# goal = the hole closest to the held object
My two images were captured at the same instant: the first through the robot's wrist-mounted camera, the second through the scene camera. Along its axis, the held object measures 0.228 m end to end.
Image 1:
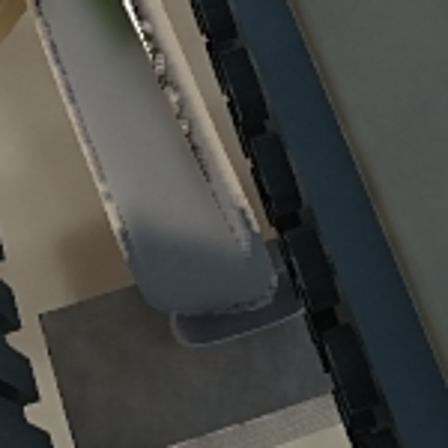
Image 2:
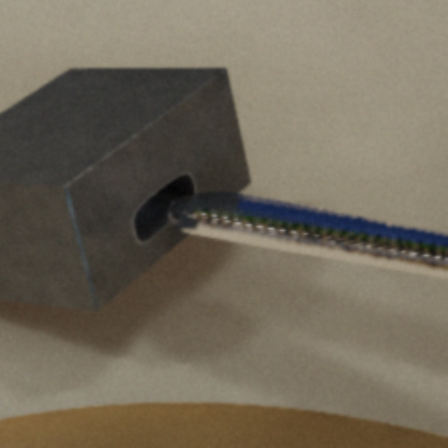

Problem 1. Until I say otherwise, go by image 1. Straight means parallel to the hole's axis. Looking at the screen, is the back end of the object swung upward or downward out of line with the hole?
upward
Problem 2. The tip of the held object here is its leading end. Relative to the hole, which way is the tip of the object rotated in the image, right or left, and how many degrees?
Right, 3 degrees
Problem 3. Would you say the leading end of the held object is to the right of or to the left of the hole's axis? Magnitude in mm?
left, 4 mm
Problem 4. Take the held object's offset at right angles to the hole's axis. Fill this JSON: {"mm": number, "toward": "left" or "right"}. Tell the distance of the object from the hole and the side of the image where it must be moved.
{"mm": 4, "toward": "right"}
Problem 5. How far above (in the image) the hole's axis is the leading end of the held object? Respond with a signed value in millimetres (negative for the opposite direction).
0
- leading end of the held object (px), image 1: (217, 305)
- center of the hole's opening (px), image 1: (243, 307)
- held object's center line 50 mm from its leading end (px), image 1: (147, 137)
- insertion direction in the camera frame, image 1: [0.04, 0.45, 0.89]
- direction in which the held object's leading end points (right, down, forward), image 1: [0.09, 0.55, 0.83]
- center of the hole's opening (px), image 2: (164, 206)
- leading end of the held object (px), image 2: (178, 205)
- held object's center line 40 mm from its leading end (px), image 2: (364, 241)
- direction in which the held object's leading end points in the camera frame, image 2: [-0.78, -0.16, 0.60]
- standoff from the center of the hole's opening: 0 mm
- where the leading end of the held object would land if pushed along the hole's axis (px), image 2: (176, 205)
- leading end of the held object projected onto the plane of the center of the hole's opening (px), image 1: (217, 305)
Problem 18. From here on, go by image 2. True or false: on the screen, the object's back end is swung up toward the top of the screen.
False
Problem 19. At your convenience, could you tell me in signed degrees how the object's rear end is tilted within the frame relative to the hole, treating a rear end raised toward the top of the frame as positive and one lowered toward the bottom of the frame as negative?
-6°
